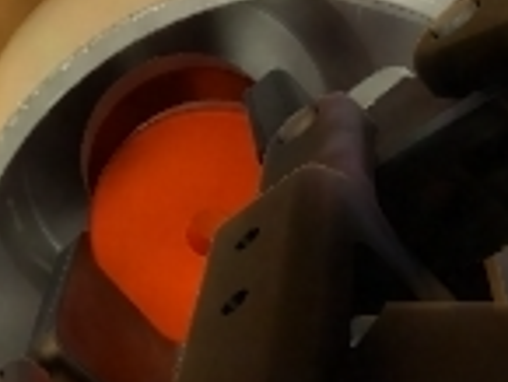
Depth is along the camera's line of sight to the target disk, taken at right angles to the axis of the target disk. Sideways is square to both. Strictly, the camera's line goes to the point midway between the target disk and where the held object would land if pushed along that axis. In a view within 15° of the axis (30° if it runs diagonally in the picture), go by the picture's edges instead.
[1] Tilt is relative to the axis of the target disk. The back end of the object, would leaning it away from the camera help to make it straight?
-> Yes
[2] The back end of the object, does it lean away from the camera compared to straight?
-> No
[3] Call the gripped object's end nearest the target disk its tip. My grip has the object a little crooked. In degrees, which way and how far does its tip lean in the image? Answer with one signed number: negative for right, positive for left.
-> -11°
